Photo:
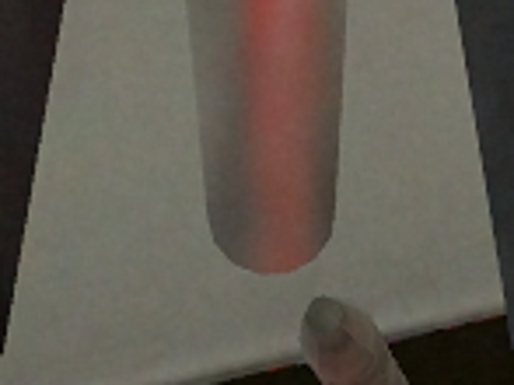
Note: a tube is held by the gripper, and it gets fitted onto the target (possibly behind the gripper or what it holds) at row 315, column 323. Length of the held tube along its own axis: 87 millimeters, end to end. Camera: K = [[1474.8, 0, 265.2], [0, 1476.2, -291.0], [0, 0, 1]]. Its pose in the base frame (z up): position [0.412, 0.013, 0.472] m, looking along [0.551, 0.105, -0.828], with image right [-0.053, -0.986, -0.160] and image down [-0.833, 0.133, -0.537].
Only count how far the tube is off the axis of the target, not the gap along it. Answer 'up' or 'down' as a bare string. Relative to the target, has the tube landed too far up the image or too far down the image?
up

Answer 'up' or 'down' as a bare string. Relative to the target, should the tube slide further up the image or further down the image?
down

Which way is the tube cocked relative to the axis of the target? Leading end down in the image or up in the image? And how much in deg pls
Down, 9 degrees

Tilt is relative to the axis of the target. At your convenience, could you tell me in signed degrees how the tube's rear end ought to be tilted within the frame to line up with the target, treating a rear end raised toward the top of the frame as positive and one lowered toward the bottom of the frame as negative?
-9°

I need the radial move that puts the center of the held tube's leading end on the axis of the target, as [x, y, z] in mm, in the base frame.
[-4.1, -1.0, 0.0]

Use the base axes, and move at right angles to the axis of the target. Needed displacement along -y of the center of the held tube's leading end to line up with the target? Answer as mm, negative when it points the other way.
+1

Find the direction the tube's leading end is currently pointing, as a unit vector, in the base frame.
[-0.15, 0.16, -0.98]

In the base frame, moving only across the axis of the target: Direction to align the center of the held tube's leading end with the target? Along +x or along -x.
-x

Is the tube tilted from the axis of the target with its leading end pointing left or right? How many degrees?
Left, 8 degrees

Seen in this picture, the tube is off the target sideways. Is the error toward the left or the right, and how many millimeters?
Toward the left, 1 mm

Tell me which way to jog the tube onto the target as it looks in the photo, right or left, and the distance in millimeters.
Right, 1 millimeter

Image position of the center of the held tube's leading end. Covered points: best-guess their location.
[271, 211]

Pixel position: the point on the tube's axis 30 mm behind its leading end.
[268, 54]

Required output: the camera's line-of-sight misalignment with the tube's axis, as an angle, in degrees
23 degrees

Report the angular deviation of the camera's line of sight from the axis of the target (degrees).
13 degrees

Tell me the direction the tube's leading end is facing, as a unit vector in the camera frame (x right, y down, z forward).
[0.01, 0.67, 0.74]

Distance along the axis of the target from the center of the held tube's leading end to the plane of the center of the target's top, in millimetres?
Can't tell exactly when looking along the axis: about 23 to 41 mm. A side view would help.

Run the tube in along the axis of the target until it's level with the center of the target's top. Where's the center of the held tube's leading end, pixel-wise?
[311, 276]
